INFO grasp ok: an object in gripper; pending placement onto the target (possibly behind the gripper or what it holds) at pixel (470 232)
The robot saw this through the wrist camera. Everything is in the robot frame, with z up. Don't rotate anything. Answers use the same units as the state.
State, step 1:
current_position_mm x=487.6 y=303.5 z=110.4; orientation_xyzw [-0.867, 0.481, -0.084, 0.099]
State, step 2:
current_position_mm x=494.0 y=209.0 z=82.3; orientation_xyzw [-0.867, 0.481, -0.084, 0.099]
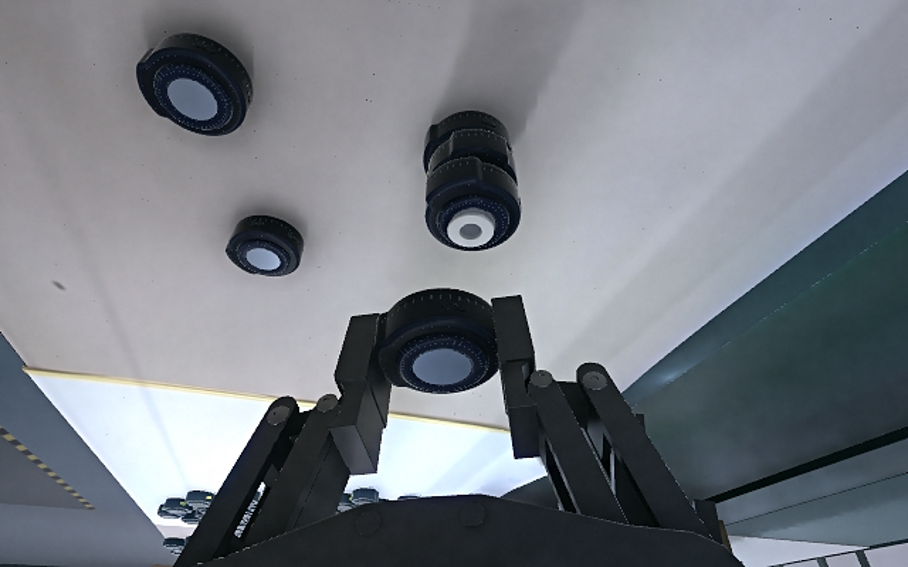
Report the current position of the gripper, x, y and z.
x=494.0 y=209.0 z=82.3

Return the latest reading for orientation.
[-0.867, 0.481, -0.084, 0.099]

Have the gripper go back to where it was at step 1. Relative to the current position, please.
x=-6.4 y=94.5 z=28.1

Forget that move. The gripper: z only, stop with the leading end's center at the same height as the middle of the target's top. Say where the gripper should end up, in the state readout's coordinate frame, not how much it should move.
x=494.0 y=209.0 z=45.7

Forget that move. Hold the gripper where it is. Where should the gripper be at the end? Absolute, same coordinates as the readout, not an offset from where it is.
x=494.0 y=209.0 z=82.3
